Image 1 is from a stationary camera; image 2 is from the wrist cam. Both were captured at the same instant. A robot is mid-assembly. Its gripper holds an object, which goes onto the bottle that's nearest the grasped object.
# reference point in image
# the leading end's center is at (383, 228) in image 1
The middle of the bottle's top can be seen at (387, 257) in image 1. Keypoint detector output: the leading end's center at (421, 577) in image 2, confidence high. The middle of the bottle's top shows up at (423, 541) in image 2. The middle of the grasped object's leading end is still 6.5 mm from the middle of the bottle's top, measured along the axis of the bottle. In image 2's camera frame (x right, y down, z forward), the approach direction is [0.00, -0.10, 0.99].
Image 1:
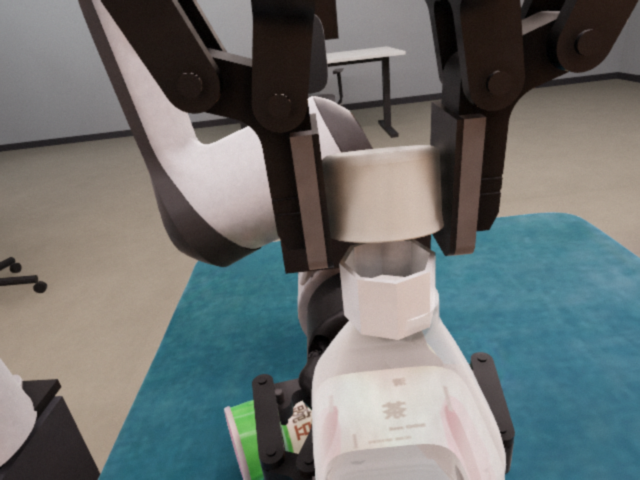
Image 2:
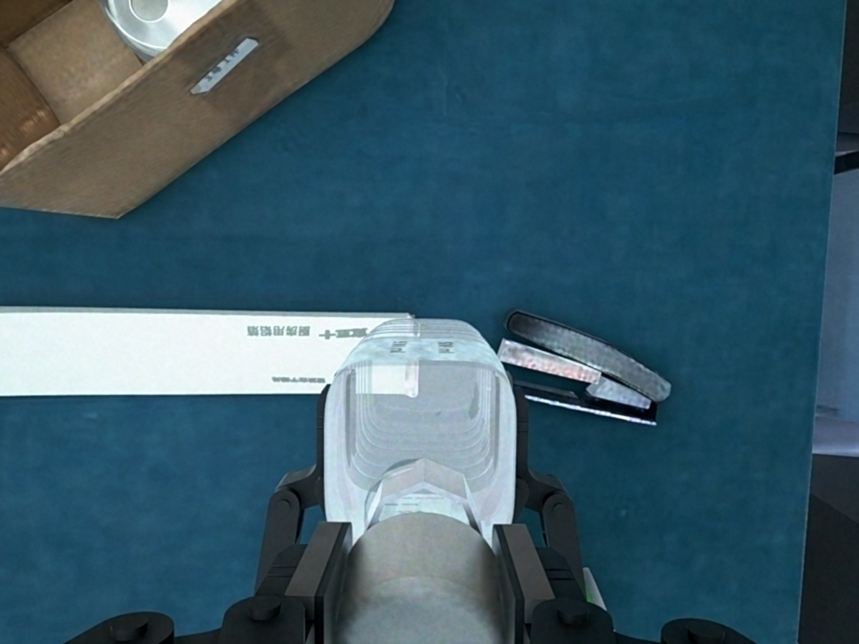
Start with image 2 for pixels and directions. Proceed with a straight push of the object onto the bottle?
No. Swing the object's back end 13 degrees toward the viewer, pivoting on its leading end. Move the object 5.0 mm toward the viewer. Then guide it straight on.
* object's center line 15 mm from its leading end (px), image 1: (380, 174)
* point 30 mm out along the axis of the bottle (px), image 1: (383, 150)
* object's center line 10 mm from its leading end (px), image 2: (420, 612)
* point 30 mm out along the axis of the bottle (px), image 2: (421, 612)
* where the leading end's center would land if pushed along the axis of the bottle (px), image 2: (422, 563)
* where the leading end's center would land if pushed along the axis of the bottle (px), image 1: (384, 249)
